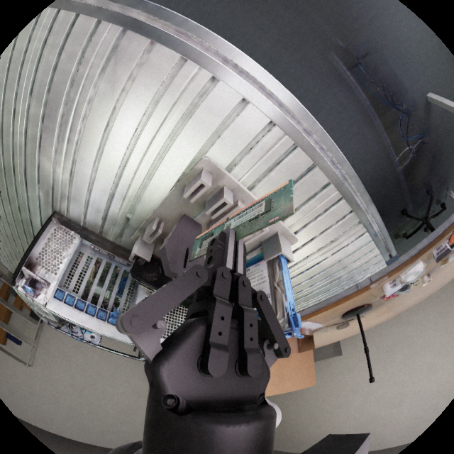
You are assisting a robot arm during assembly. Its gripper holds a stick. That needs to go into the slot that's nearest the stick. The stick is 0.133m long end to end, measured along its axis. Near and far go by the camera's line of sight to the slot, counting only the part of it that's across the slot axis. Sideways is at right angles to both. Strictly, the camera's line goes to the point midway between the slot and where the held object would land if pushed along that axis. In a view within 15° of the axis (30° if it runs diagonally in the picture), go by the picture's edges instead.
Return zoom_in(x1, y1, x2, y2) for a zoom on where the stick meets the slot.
zoom_in(140, 170, 270, 300)
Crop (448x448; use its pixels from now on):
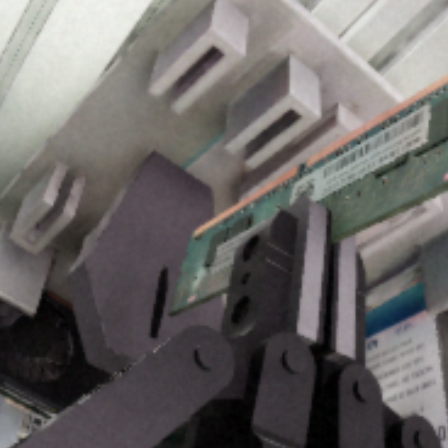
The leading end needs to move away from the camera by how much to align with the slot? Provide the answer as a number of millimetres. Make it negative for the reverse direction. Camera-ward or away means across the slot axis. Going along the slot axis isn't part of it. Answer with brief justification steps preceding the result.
Leading end at (181, 273), slot at (160, 301)
Gap along the axis ≈ 25.9 mm
Pushed straight in, it lands at (137, 305)
Its miss has a component of 20.8 px closer to the camera
Scale that way ≈ 2.02 px/mm
Offset = 20.8 / 2.02 = 10.3 mm
Final answer: +10.3
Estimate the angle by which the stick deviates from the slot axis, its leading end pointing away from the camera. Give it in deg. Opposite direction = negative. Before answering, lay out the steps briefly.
Leading end at (181, 273)
50 mm back along its center line: (270, 225)
If it were straight, that would be at (287, 196)
The difference has a component of 25.7 px closer to the camera
At about 1.98 px/mm, that's 25.7 / 1.98 = 13.0 mm
Its rear end leans asin(13.0 / 50) = 15° that way, so its leading end points farther from the camera
Final answer: +15
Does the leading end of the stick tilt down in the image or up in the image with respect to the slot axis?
Up
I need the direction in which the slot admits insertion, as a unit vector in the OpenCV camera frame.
[-0.70, 0.50, 0.51]
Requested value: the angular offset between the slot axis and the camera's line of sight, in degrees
44 degrees
